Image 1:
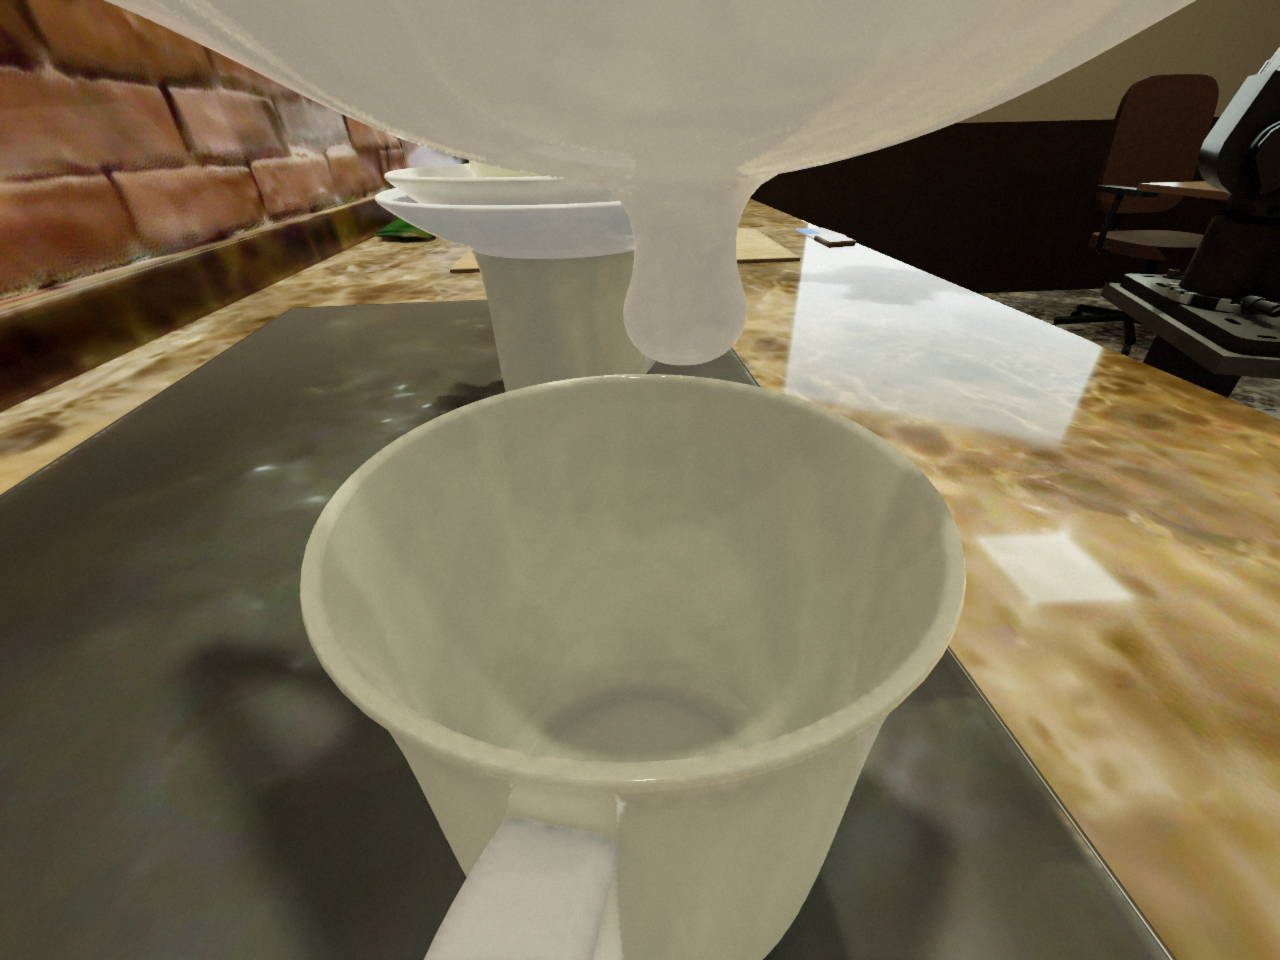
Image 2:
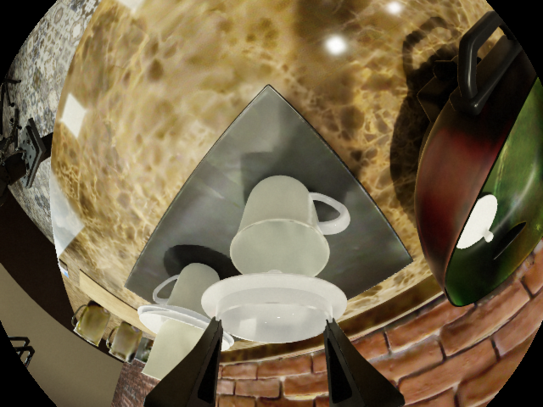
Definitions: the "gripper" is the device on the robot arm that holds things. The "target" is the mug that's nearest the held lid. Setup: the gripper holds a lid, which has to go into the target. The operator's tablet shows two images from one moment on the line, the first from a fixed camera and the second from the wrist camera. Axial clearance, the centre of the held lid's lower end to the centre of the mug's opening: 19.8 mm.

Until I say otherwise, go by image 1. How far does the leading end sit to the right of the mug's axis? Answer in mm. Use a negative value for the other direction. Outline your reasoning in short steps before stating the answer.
Leading end at x=684, y=358, mug at x=632, y=484
Gap along the axis ≈ 19.8 mm
Pushed straight in, it lands at x=681, y=488
Its miss has a component of 48.9 px to the right
Scale that way ≈ 6.83 px/mm
Offset = 48.9 / 6.83 = 7.2 mm
So: 7.2
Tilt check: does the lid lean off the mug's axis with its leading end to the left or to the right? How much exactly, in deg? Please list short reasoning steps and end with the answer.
Leading end at x=684, y=358
30 mm back along its center line: x=685, y=57
If it were straight, that would be at x=692, y=57
The difference has a component of 6.3 px to the left
At about 10.48 px/mm, that's 6.3 / 10.48 = 0.6 mm
Its tail end leans asin(0.6 / 30) = 1° that way, so its leading end points to the right
So: Right, 1 deg
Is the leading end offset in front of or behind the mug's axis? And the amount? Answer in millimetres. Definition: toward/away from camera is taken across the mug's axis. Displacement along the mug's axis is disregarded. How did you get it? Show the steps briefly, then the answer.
Image 1: leading end at x=684, y=358, mug at x=632, y=484
Image 2: leading end at x=274, y=272, mug at x=279, y=258
Let g be the gap along the axis, d the offset away from image 1's camera, and s the offset to the right in image 1
s ≈ 7.2 mm
In image 1 it looks 15.7 mm out along the axis: 0.84 g + 0.55 d - 0.03 s = 15.7
In image 2 it looks -3.6 mm across the axis (right is positive): -0.78 d - 0.62 s = -3.6
Solving: g = 19.7 mm, d = -1.1 mm
So: In front, 1.1 mm
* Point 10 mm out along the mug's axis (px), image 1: x=630, y=424
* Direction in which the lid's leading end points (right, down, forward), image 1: [0.04, 0.84, 0.55]
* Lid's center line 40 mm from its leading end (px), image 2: x=274, y=318
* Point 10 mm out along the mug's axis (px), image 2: x=279, y=267
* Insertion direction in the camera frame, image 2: [0.04, -0.55, 0.83]
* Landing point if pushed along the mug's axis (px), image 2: x=275, y=253
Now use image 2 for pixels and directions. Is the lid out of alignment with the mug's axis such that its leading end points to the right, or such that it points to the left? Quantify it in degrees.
Left, 1 deg
